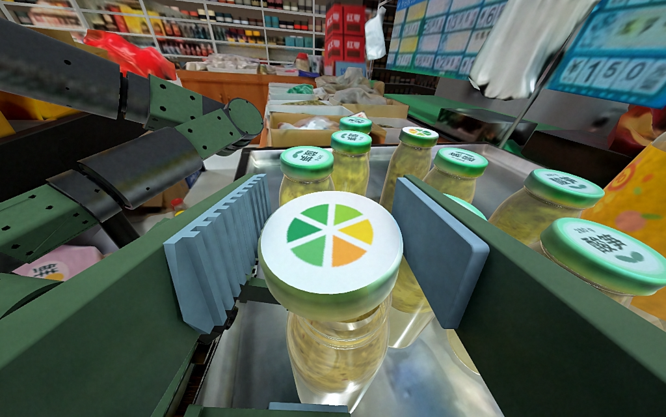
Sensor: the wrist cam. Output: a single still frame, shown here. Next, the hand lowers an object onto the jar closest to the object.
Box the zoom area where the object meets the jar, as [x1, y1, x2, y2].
[190, 160, 420, 390]
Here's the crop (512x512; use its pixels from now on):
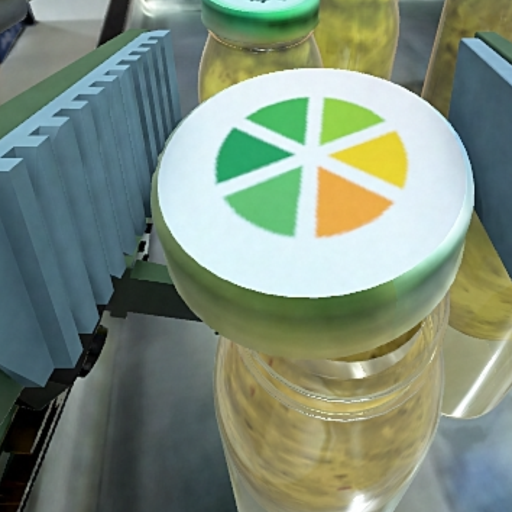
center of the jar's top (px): (343, 262)
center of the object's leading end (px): (313, 204)
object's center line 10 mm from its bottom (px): (312, 165)
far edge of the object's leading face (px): (328, 111)
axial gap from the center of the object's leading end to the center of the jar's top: 19.3 mm
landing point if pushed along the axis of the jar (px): (309, 266)
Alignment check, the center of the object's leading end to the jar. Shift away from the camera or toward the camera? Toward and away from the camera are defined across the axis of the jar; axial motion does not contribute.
away
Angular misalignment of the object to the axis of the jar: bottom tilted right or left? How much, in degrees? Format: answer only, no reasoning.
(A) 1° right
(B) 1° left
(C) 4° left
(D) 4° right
D
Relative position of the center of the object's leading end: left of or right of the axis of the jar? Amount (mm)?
left, 6.9 mm
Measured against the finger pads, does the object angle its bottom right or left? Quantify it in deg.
right, 2°
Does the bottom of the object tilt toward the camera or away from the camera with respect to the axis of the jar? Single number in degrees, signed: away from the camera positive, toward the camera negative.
3
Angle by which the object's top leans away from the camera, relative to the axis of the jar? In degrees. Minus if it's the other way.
-3
